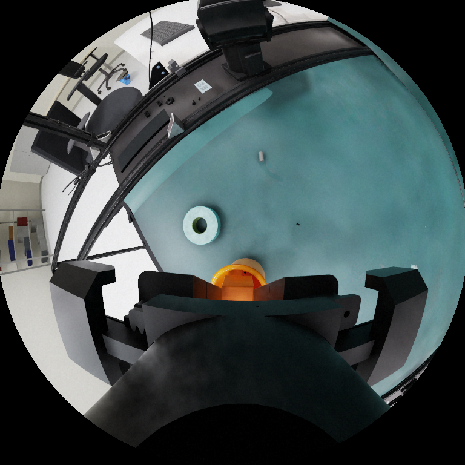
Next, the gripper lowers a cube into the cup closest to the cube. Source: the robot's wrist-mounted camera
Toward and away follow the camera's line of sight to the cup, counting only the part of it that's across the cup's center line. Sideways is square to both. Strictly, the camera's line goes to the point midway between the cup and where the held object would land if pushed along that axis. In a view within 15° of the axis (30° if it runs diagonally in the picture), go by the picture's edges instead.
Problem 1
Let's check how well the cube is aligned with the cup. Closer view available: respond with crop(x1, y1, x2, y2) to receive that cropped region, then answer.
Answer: crop(170, 240, 290, 360)
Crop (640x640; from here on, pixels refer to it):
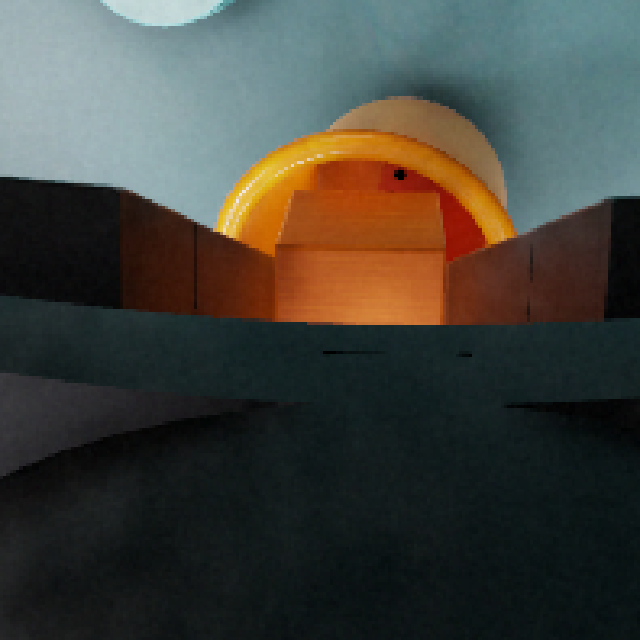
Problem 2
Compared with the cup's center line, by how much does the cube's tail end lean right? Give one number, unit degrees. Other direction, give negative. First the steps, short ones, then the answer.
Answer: Leading end at (363, 254)
20 mm back along its center line: (360, 306)
If it were straight, that would be at (339, 301)
The difference has a component of 20.9 px right
At about 6.34 px/mm, that's 20.9 / 6.34 = 3.3 mm
Its tail end leans asin(3.3 / 20) = 9° that way, so its leading end points left
So: 9
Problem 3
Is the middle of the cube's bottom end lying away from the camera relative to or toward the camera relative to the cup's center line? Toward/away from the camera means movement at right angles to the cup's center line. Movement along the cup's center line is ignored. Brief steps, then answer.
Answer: Leading end at (363, 254), cup at (361, 287)
Gap along the axis ≈ 2.4 mm
Pushed straight in, it lands at (366, 249)
Its miss has a component of 35.9 px toward the camera
Scale that way ≈ 4.84 px/mm
Offset = 35.9 / 4.84 = 7.4 mm
So: toward
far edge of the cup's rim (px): (310, 387)
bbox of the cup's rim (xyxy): [230, 157, 500, 401]
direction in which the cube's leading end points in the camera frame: [0.06, -0.09, 0.99]
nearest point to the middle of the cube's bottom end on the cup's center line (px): (358, 292)
